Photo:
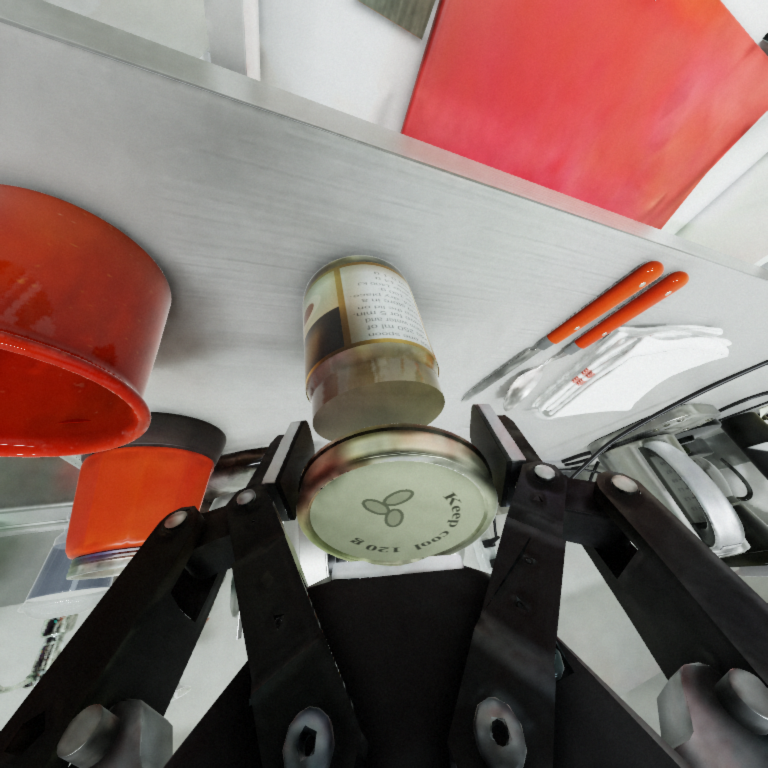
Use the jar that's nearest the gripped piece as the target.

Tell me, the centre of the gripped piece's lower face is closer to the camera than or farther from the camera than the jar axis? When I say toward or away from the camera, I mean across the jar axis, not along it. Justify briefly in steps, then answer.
Leading end at (395,493), jar at (380,418)
Gap along the axis ≈ 39.3 mm
Pushed straight on, it lands at (378,407)
Its miss has a component of 10.7 px closer to the camera
Scale that way ≈ 0.91 px/mm
Offset = 10.7 / 0.91 = 11.8 mm
So: Closer

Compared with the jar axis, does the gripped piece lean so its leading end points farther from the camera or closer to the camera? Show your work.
If it were straight, the gripped piece would be seen about 79° from end-on
It's seen about 55° from end-on
Its back end leans 79 - 55 = 24° closer to the camera, so its leading end points farther from the camera
So: Farther

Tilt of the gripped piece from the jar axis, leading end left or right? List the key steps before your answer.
Leading end at (395,493)
10 mm back along its center line: (397,517)
If it were straight, that would be at (401,521)
The difference has a component of 2.8 px left
At about 2.68 px/mm, that's 2.8 / 2.68 = 1.0 mm
Its back end leans asin(1.0 / 10) = 6° that way, so its leading end points right
So: Right

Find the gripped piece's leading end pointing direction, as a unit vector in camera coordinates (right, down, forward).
[-0.03, -0.55, 0.83]
